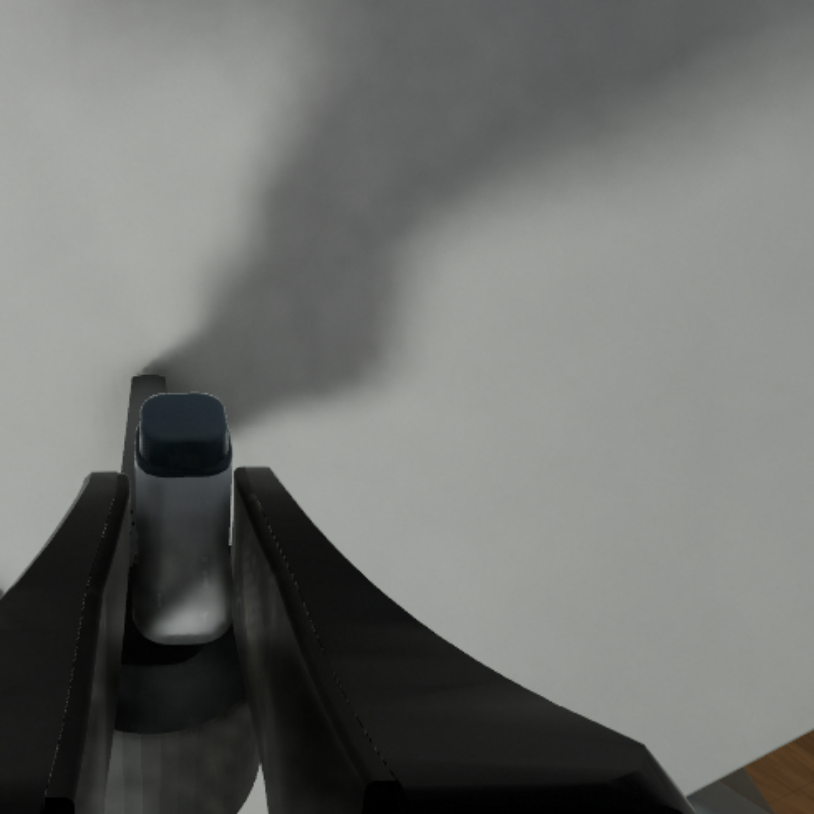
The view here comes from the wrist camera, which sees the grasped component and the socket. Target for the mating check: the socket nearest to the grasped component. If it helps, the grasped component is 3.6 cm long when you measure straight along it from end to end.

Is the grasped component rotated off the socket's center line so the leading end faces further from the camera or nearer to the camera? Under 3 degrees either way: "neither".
neither
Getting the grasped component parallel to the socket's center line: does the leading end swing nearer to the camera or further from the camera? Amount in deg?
2.1 degrees further
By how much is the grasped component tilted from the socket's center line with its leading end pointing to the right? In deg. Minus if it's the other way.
1.1
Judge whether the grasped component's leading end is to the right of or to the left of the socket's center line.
Right
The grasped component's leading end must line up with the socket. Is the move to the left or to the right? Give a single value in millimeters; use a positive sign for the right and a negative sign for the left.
-5.0
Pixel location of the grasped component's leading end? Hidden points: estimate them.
(182, 602)
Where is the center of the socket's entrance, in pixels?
(150, 612)
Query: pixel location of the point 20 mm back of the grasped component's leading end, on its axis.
(182, 504)
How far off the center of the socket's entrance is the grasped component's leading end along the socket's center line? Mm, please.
2.3 mm
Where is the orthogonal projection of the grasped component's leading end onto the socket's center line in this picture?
(150, 602)
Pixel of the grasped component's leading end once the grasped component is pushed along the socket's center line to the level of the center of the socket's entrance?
(181, 612)
